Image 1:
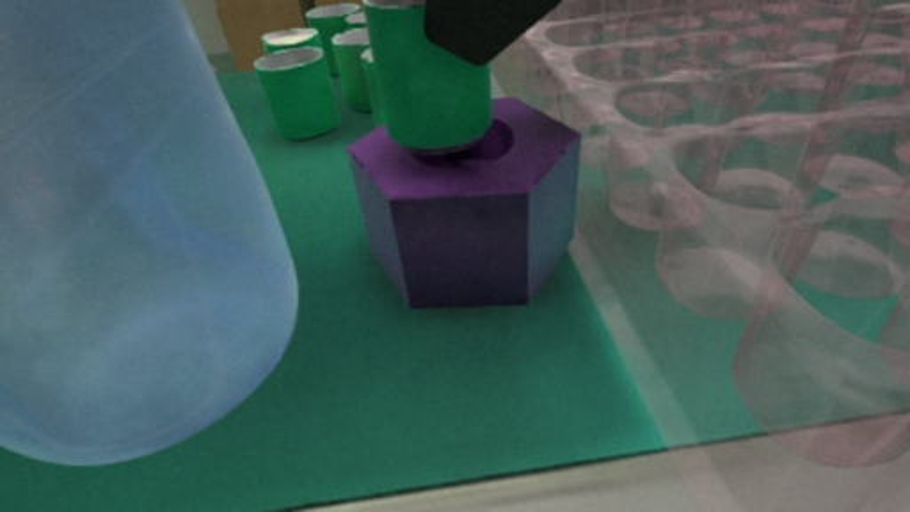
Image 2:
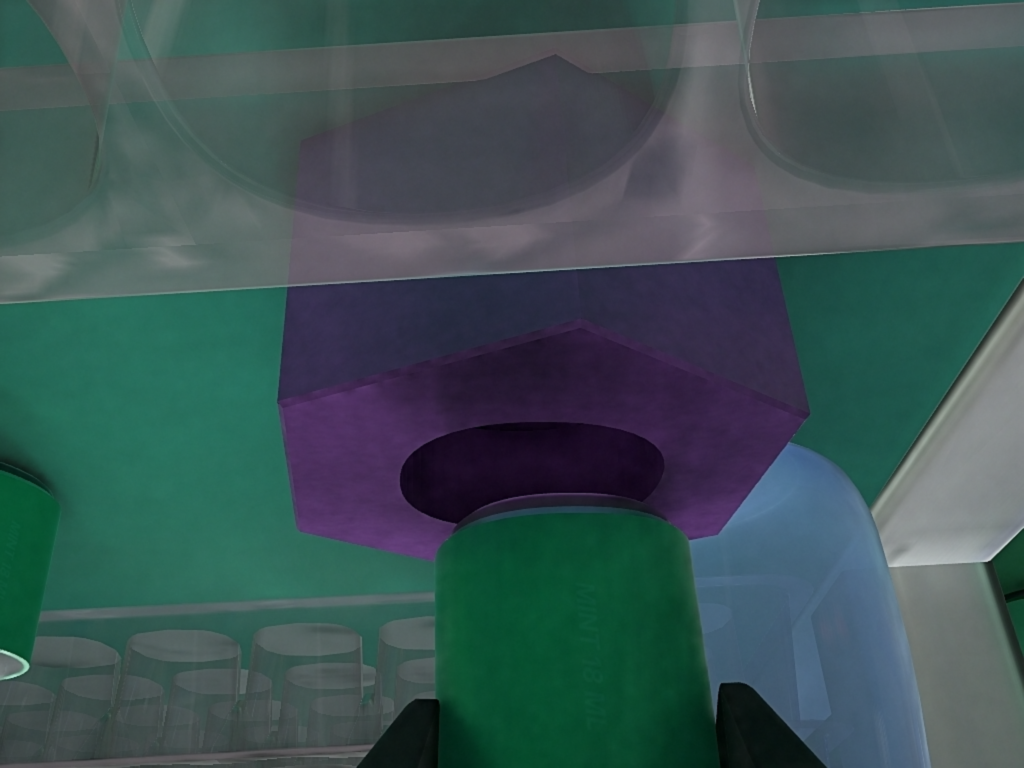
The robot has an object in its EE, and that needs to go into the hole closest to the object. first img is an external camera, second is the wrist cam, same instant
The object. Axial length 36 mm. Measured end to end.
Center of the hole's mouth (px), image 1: (461, 139)
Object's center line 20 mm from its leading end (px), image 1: (432, 59)
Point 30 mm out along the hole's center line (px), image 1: (451, 26)
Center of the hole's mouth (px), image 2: (531, 480)
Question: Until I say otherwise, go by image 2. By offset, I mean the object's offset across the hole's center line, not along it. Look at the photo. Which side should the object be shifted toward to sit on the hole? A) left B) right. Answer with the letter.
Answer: A
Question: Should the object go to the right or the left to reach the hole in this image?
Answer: The left
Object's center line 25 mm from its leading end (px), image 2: (574, 735)
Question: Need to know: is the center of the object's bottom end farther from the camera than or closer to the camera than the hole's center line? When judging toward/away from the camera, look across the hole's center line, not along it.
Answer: Farther
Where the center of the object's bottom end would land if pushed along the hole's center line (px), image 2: (556, 498)
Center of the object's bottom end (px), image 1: (441, 134)
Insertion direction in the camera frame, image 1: [0.08, 0.78, 0.63]
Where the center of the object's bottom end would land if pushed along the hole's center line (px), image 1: (442, 147)
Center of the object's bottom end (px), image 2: (558, 525)
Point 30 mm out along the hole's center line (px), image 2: (547, 739)
